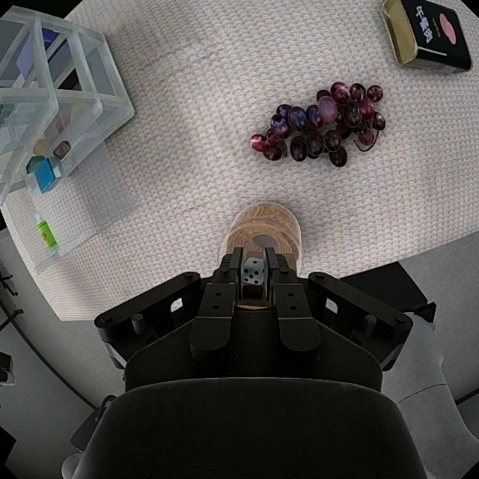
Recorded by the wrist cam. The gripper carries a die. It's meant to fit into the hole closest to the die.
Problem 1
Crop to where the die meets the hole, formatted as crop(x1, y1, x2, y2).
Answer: crop(190, 250, 290, 350)
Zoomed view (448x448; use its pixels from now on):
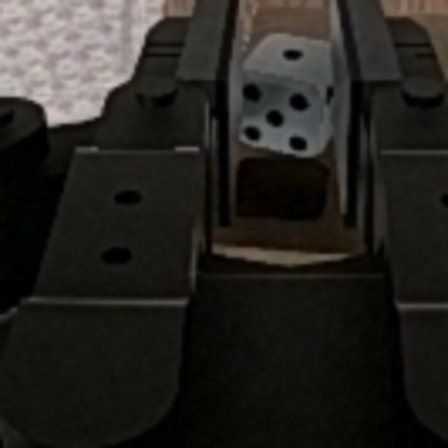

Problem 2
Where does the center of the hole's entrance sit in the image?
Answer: (278,187)

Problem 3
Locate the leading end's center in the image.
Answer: (291,132)

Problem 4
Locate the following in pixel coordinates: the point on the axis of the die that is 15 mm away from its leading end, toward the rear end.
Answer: (292,56)

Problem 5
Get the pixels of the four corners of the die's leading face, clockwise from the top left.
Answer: (267,101), (346,118), (317,165), (234,146)

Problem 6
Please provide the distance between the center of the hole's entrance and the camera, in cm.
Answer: 16.5 cm

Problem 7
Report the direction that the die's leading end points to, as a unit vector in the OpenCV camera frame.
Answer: [0.02, 0.91, 0.42]

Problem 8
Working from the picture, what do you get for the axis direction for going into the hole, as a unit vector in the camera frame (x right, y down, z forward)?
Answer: [0.03, 0.91, 0.41]

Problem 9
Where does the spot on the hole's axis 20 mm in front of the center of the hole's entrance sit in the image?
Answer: (278,83)

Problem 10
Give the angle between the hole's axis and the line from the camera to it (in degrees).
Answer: 52°

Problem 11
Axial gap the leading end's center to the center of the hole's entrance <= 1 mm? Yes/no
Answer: no

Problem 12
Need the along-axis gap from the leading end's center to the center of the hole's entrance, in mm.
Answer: 4.5 mm

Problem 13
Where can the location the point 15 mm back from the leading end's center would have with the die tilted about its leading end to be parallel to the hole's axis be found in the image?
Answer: (292,55)

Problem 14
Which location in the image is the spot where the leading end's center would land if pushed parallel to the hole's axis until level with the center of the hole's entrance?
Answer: (291,153)

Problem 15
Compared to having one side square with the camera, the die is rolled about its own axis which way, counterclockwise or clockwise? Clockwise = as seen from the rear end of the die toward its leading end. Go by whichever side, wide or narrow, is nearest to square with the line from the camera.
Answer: clockwise

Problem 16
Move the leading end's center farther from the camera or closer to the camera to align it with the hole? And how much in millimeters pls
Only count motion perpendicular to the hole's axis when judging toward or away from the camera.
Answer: closer, 9.6 mm

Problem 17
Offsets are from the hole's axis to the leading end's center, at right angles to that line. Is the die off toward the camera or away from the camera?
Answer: away from the camera

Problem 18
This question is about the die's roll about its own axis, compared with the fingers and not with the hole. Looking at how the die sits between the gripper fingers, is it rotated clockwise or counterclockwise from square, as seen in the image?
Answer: Clockwise

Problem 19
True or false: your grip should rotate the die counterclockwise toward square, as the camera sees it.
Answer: True

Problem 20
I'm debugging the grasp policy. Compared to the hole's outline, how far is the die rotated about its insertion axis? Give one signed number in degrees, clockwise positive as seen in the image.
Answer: 14°

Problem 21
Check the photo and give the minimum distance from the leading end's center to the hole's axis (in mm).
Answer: 9.8 mm

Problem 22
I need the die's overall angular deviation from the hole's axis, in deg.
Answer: 1°
